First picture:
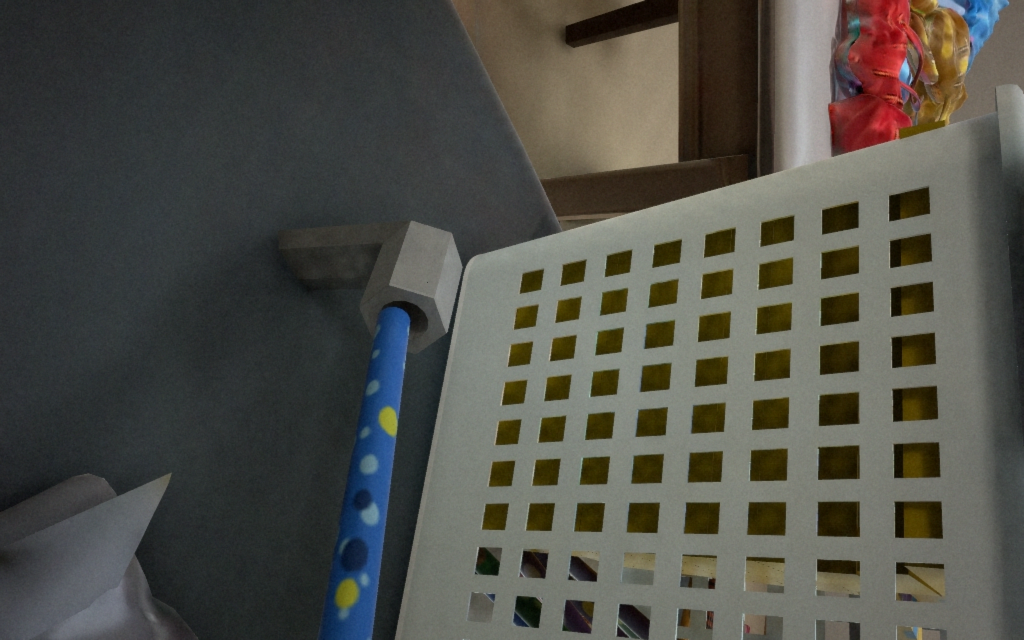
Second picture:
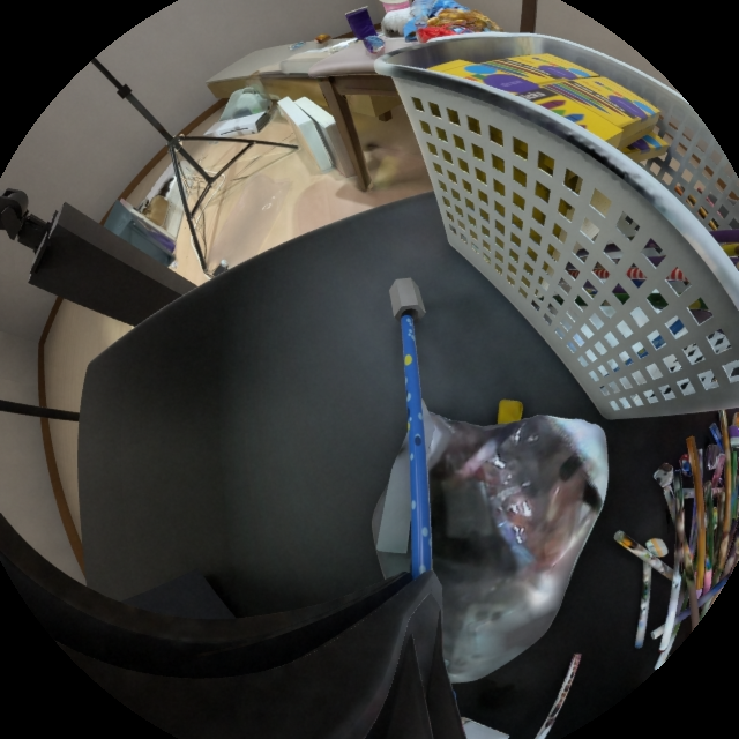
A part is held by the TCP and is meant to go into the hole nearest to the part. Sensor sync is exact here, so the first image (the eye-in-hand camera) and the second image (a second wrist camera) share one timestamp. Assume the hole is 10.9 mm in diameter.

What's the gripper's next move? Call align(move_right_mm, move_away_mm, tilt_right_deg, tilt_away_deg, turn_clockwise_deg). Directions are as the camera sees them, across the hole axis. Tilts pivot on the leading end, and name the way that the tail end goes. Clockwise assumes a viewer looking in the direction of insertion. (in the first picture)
align(1.9, 1.6, -5, 8, 0)
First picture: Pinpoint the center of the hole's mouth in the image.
(403, 320)
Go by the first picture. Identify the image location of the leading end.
(393, 320)
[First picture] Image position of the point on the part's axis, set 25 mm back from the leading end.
(382, 394)
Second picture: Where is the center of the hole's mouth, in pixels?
(409, 315)
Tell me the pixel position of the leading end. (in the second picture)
(406, 319)
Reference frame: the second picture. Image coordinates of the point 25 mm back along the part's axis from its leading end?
(409, 349)
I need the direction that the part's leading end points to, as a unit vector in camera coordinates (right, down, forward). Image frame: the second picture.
[0.03, -0.75, 0.66]
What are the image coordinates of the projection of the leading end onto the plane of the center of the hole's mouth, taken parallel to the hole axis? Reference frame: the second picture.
(406, 316)
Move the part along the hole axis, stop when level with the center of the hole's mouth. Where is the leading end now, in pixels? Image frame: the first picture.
(396, 312)
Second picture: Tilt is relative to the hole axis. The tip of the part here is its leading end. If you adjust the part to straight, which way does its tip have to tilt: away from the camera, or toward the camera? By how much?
Toward the camera, 9 degrees
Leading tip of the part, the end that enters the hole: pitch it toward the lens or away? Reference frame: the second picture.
Toward the lens
